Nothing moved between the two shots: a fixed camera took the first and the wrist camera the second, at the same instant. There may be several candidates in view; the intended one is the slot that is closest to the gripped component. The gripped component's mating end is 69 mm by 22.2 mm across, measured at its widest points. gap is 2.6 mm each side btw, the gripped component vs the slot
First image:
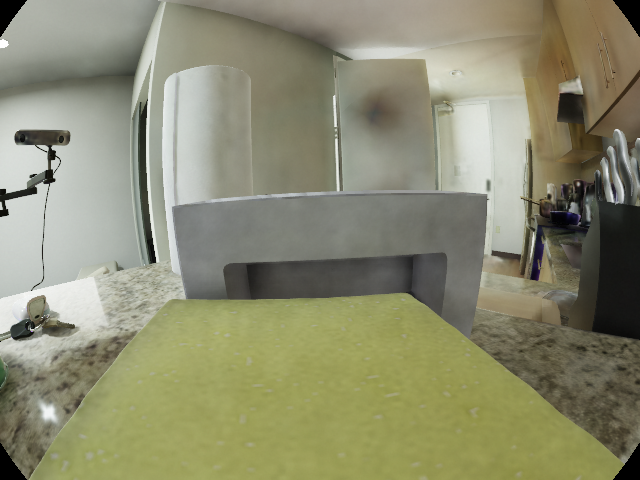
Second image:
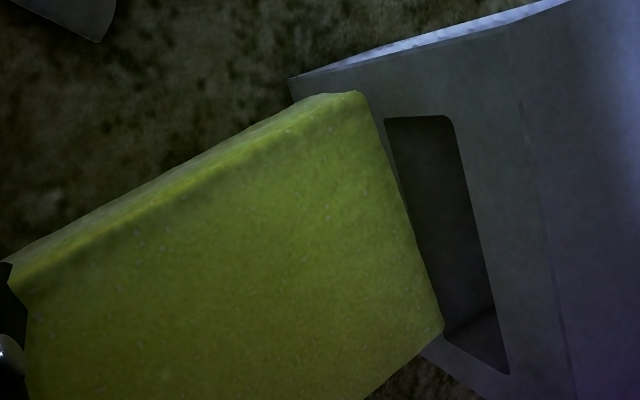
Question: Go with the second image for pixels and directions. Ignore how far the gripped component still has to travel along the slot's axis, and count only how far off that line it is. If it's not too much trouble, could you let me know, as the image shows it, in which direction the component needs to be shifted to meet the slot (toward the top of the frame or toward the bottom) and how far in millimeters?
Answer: Toward the bottom of the frame, 15.7 mm
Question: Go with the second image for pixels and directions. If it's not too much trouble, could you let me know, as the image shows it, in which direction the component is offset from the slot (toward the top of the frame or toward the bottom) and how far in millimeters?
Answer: Toward the top of the frame, 15.7 mm
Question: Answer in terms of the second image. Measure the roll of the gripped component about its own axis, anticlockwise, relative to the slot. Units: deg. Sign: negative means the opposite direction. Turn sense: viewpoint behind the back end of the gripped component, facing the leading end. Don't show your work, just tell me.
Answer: -3.1
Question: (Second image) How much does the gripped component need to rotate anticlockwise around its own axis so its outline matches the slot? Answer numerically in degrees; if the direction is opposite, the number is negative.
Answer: 3.1
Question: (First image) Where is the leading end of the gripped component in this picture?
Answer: [290, 331]
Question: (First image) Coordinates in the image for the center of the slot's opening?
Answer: [341, 298]
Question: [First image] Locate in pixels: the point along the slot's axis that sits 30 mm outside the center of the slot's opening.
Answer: [359, 354]
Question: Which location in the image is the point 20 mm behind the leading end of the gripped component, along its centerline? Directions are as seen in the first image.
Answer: [297, 376]
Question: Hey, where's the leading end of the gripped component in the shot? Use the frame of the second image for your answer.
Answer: [386, 211]
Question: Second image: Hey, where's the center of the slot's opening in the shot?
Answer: [447, 247]
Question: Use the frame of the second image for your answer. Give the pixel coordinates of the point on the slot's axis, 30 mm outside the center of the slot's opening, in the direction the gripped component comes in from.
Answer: [356, 300]
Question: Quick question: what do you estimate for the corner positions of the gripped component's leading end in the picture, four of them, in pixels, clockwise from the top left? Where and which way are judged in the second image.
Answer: [316, 90], [365, 86], [452, 326], [400, 298]
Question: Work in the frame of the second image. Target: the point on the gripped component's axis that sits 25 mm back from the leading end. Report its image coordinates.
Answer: [309, 265]
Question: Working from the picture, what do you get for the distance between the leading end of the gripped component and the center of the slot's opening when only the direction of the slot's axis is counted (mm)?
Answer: 12.9
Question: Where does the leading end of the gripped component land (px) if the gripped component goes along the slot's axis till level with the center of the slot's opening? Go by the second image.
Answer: [424, 192]
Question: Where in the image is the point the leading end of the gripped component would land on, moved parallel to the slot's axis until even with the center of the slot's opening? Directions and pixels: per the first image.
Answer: [292, 310]
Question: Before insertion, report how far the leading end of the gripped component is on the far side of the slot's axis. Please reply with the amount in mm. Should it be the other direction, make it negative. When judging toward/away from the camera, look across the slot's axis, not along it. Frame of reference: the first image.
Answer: 2.7
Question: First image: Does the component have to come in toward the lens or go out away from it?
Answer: in
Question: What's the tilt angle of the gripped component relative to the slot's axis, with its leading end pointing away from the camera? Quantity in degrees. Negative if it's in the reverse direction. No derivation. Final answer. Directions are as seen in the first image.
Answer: 1.3
